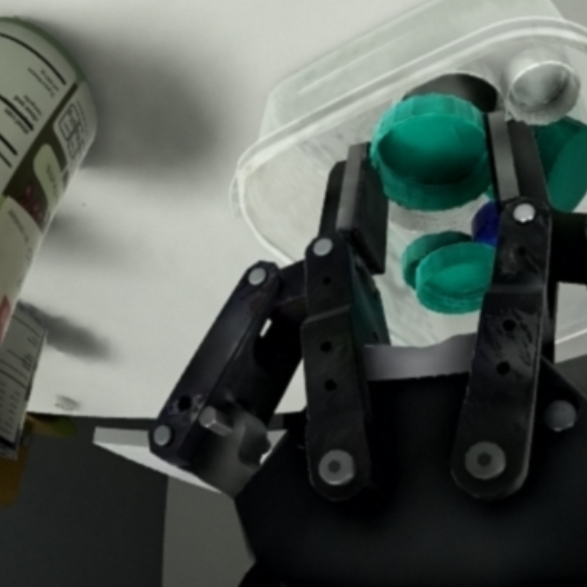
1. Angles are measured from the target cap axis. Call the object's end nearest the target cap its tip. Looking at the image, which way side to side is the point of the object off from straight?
Right

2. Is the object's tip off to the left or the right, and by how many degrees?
The right, 6°

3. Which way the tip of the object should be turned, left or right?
It should be turned to the left.

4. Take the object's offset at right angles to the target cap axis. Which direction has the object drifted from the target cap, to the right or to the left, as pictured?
It has drifted to the left.

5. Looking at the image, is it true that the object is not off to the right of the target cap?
Yes

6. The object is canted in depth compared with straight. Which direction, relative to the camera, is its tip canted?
Away from the camera

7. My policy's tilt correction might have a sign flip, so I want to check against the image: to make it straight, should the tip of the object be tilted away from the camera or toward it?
The tip should be tilted toward the camera.
